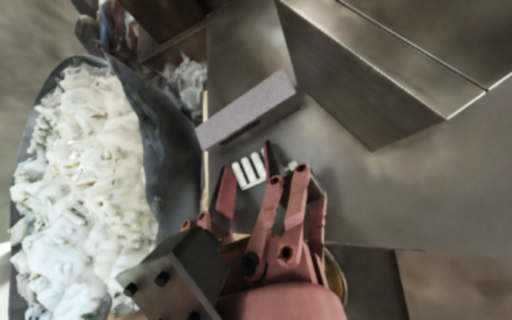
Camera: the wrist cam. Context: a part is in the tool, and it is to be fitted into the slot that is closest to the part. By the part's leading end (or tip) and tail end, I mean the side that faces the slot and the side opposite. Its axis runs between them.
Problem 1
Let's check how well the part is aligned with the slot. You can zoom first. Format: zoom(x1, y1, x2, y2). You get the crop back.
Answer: zoom(200, 100, 300, 200)
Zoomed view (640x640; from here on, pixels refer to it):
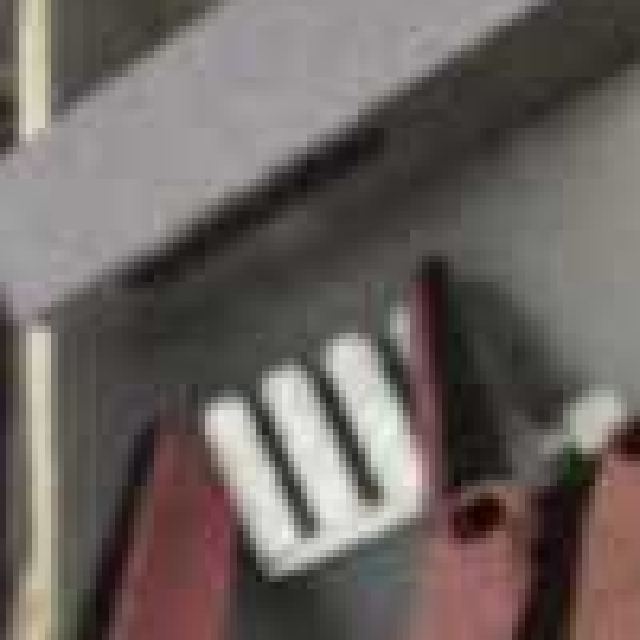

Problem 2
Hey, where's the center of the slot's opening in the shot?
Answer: (250, 215)

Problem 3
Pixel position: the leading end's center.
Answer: (311, 358)

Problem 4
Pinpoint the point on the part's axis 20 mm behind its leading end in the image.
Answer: (357, 465)

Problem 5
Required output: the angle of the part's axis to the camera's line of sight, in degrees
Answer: 79

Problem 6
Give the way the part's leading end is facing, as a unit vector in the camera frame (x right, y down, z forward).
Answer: [-0.40, -0.91, 0.15]

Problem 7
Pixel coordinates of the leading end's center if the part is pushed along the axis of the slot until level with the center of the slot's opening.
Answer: (269, 257)

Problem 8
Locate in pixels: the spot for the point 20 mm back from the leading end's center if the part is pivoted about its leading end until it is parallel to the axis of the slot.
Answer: (356, 464)

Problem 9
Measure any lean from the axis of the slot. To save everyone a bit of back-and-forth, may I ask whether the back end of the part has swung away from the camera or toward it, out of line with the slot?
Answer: Away

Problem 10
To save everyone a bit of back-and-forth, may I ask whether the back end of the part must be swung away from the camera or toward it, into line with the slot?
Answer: Toward

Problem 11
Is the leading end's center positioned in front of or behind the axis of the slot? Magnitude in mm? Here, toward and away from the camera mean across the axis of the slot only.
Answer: Hard to tell from this view: somewhere between 17 mm behind and 27 mm behind. I'd look again from closer, or from another side.

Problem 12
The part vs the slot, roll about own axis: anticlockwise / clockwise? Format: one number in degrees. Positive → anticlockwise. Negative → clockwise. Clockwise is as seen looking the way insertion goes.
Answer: 1
